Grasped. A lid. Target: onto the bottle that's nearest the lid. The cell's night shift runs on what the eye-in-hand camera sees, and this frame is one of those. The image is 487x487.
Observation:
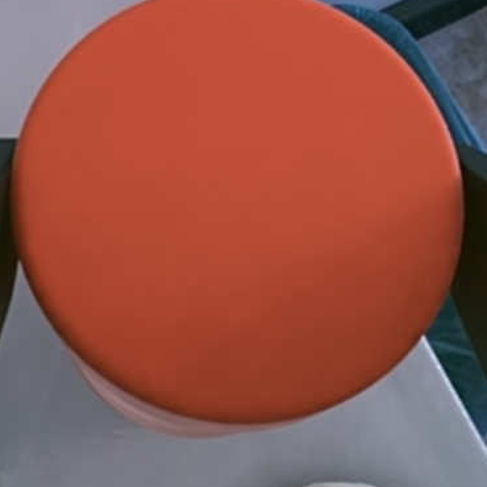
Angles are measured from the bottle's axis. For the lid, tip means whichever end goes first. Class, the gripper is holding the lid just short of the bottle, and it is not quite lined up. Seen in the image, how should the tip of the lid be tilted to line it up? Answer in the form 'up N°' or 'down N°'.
up 10.0°

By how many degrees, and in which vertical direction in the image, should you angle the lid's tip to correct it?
10.0° up

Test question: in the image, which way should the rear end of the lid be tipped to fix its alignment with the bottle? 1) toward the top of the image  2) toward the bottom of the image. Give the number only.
2

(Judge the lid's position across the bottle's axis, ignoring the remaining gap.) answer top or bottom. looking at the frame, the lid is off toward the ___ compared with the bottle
top

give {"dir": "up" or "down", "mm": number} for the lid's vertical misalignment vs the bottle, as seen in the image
{"dir": "up", "mm": 9.5}

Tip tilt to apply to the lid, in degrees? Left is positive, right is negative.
+3.8°

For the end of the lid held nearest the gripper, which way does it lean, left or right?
left
